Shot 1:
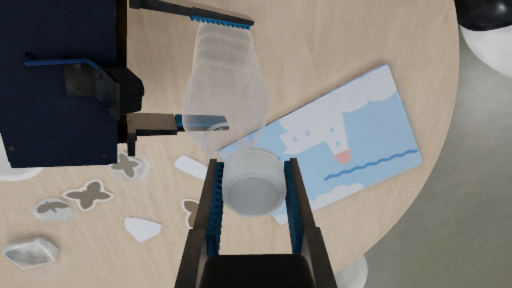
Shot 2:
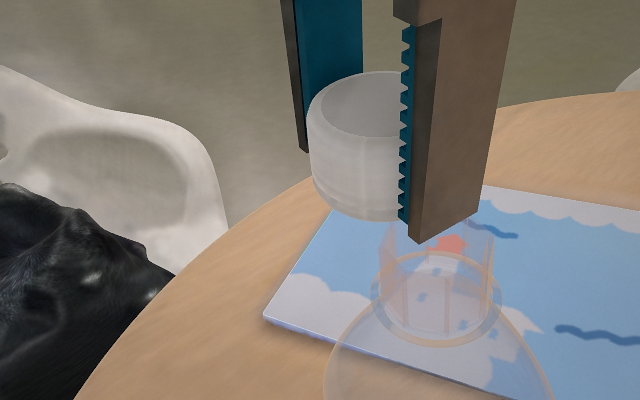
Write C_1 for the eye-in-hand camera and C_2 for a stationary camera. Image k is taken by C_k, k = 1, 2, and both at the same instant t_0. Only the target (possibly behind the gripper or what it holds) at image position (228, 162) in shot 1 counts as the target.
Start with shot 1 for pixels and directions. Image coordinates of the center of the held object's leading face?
x=253, y=168

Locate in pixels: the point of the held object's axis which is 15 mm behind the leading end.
x=253, y=187

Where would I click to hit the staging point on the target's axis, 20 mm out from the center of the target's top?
x=229, y=186

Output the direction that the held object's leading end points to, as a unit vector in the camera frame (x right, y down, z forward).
[-0.01, -0.56, 0.83]

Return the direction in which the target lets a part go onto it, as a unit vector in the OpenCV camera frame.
[-0.11, -0.58, 0.81]

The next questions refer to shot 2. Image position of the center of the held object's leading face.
x=382, y=181

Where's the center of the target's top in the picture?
x=436, y=241

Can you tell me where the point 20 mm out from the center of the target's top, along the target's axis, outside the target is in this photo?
x=436, y=170

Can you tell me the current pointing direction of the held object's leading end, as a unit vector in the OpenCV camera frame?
[0.08, 0.76, 0.65]

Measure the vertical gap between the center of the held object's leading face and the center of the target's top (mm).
13

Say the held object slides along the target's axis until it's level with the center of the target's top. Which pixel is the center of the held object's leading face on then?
x=384, y=222

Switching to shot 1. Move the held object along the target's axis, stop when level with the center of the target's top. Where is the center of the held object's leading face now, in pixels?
x=251, y=155

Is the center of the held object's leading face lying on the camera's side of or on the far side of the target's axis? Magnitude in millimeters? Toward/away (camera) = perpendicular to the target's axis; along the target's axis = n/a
4 mm to the camera's side

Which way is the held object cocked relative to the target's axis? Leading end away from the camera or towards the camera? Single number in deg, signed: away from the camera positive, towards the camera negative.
2

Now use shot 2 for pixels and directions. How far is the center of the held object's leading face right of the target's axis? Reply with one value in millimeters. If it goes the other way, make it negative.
-12

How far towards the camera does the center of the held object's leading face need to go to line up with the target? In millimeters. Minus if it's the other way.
8
